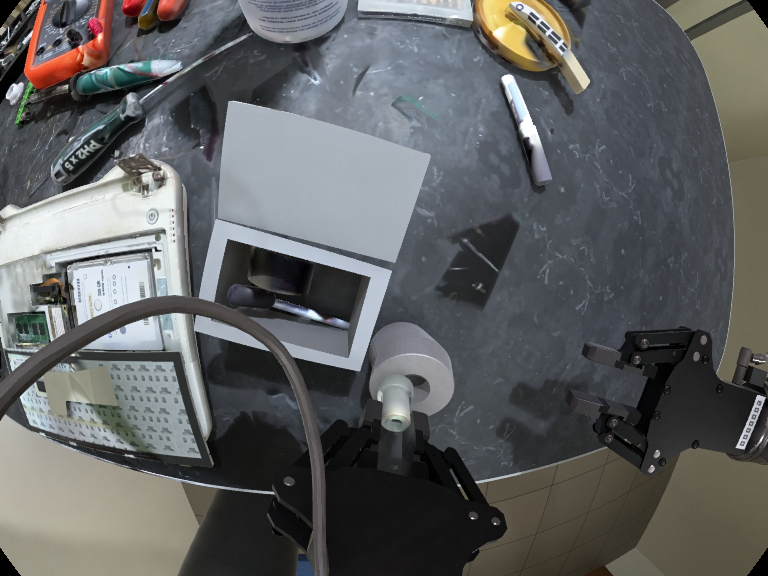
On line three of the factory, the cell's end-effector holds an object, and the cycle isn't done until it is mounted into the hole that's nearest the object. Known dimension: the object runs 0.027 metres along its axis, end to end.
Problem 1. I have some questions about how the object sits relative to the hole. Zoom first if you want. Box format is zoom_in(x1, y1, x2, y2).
zoom_in(350, 340, 480, 470)
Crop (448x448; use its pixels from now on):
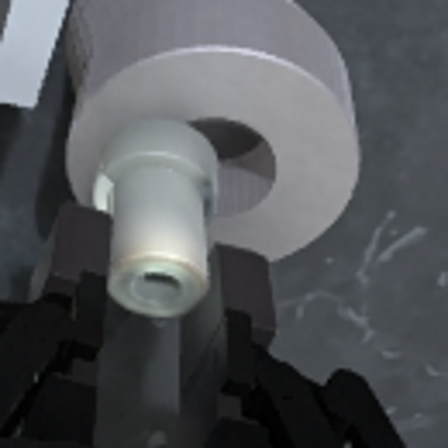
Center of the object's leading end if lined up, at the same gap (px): (212, 171)
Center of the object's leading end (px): (158, 165)
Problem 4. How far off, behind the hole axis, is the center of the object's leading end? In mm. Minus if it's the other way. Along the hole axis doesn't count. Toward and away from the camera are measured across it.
-0.8
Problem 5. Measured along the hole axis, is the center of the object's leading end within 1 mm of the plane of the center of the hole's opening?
Yes
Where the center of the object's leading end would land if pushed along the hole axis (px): (158, 163)
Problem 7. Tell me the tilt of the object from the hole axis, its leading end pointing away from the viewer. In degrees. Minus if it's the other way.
-1
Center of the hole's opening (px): (212, 170)
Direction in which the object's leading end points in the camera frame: [0.10, -0.38, 0.92]
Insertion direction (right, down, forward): [0.08, -0.37, 0.93]
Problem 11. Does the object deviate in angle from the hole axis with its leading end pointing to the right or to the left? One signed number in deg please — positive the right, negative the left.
1
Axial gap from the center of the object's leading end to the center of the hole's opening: 0.3 mm
